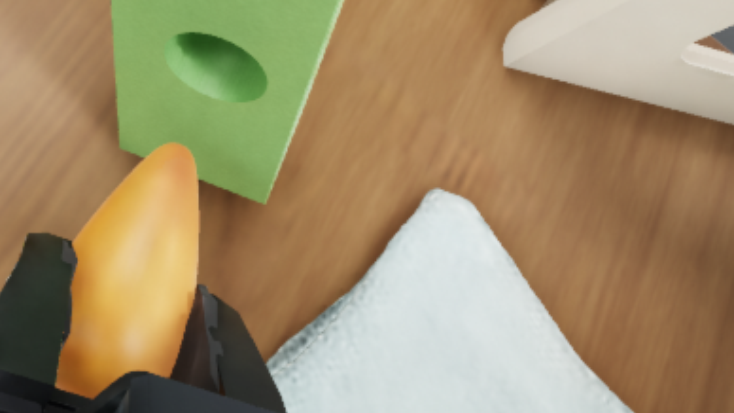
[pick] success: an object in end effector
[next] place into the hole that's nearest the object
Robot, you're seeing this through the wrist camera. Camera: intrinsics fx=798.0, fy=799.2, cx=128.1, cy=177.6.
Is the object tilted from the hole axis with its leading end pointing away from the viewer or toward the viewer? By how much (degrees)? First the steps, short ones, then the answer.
If it were straight, the object would be seen about 65° from end-on
It's seen about 76° from end-on
Its tail end leans 76 - 65 = 11° away from the viewer, so its leading end points toward the viewer
Answer: toward, 11°
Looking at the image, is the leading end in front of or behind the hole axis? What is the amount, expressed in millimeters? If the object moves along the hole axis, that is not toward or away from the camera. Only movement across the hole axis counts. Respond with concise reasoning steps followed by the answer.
Leading end at (180, 144), hole at (214, 69)
Gap along the axis ≈ 18.7 mm
Pushed straight in, it lands at (211, 77)
Its miss has a component of 9.4 px away from the viewer
Scale that way ≈ 2.28 px/mm
Offset = 9.4 / 2.28 = 4.1 mm
Answer: behind, 4.1 mm
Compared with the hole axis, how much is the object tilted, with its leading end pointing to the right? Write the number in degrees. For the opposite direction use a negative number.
-4
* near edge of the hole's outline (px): (227, 40)
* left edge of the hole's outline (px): (164, 46)
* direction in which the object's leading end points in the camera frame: [0.36, -0.92, 0.18]
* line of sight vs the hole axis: 59°
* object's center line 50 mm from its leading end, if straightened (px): (85, 350)
